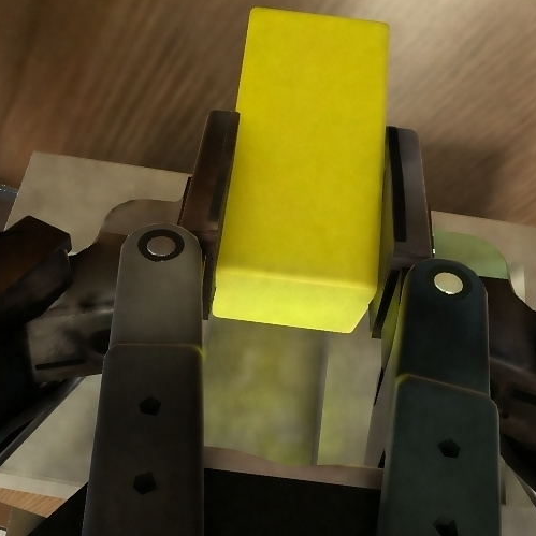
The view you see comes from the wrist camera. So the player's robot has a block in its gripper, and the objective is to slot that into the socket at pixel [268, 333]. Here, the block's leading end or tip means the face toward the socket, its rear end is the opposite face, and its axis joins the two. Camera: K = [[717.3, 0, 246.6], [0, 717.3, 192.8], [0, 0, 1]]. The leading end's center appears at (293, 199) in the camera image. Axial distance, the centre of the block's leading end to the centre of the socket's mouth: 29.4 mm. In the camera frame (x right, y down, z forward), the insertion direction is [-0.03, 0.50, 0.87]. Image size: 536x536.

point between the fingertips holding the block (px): (304, 160)
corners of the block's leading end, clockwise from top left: (244, 84), (364, 98), (352, 335), (211, 317)
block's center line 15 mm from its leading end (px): (300, 168)
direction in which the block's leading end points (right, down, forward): [-0.04, 0.44, 0.90]
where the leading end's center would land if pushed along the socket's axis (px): (284, 254)
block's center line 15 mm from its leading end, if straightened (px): (299, 164)

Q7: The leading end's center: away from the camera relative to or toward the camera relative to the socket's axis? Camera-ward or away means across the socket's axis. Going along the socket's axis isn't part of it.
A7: away

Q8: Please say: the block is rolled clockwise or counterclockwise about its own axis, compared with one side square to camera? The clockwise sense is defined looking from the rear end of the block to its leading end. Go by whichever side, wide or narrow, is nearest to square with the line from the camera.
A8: counterclockwise

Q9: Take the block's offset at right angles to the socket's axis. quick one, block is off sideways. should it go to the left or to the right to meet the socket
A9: to the left

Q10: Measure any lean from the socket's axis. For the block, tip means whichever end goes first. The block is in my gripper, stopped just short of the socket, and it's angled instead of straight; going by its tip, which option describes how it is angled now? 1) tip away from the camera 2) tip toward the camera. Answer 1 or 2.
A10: 1

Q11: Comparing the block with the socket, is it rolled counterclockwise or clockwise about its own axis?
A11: counterclockwise

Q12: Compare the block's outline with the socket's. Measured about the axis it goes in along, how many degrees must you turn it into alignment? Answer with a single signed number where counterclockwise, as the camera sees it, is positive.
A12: -3 degrees
